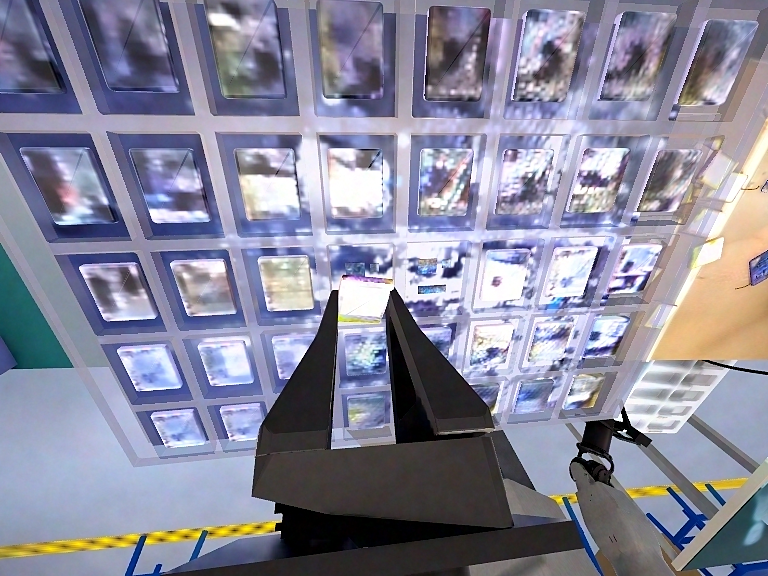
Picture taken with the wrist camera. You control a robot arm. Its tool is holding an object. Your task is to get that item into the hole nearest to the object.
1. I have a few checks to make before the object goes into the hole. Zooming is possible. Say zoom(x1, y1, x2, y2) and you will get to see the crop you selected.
zoom(270, 200, 410, 340)
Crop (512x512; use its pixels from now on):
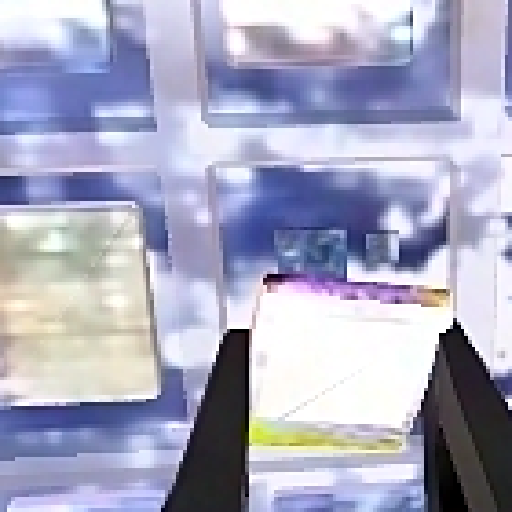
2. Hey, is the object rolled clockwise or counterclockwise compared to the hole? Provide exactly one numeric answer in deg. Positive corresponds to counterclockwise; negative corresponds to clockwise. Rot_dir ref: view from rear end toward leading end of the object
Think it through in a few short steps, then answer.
Across its leading end, its midline runs from (245, 348) to (424, 361)
Matched to the hole, that would run from (245, 360) to (427, 349)
So it's rolled about 11° clockwise
Answer: -11
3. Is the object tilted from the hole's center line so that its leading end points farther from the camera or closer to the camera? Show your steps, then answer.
If it were straight, the object would be seen about 27° from end-on
It's seen about 49° from end-on
Its rear end leans 49 - 27 = 22° farther from the camera, so its leading end points closer to the camera
Answer: closer
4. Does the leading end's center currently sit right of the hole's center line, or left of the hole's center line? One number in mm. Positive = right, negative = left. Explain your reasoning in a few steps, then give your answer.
Leading end at (337, 354), hole at (339, 310)
Gap along the axis ≈ 11.0 mm
Pushed straight in, it lands at (333, 322)
Its miss has a component of 6.6 px left
Scale that way ≈ 6.54 px/mm
Offset = 6.6 / 6.54 = 1.0 mm
Answer: -1.0
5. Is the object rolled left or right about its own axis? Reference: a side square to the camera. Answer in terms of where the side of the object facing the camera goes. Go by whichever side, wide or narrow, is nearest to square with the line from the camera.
right
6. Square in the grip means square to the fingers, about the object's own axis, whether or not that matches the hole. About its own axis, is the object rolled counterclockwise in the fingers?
no
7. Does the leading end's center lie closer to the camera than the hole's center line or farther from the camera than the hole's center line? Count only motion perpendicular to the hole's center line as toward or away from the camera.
farther
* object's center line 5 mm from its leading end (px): (339, 381)
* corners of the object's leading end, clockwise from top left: (261, 266), (453, 285), (399, 427), (232, 417)
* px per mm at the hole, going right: 6.6
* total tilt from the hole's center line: 22 degrees
